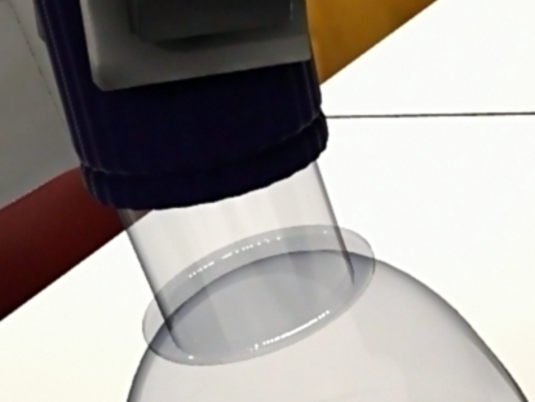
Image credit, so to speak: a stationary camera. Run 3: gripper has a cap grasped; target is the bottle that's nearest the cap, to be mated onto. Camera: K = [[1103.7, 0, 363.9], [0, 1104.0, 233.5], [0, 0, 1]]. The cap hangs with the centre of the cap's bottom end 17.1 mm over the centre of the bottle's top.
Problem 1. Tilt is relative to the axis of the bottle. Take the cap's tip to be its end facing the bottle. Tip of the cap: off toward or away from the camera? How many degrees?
Toward, 2°
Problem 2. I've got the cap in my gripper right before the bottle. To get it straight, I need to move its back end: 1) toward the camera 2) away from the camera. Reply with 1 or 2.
1
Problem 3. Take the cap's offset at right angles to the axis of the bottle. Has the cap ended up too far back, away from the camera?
Yes
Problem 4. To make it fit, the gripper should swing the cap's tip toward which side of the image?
Right
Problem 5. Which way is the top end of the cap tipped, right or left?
It's tipped right.
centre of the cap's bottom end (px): x=209, y=164
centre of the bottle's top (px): x=256, y=284
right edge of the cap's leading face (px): x=328, y=136
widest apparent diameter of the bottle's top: 244 px
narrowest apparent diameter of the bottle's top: 106 px
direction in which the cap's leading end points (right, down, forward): [0.17, 0.91, 0.38]
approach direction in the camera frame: [0.28, 0.86, 0.43]
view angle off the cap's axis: 72 degrees
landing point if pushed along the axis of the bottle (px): x=255, y=282
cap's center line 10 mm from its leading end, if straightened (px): x=181, y=89
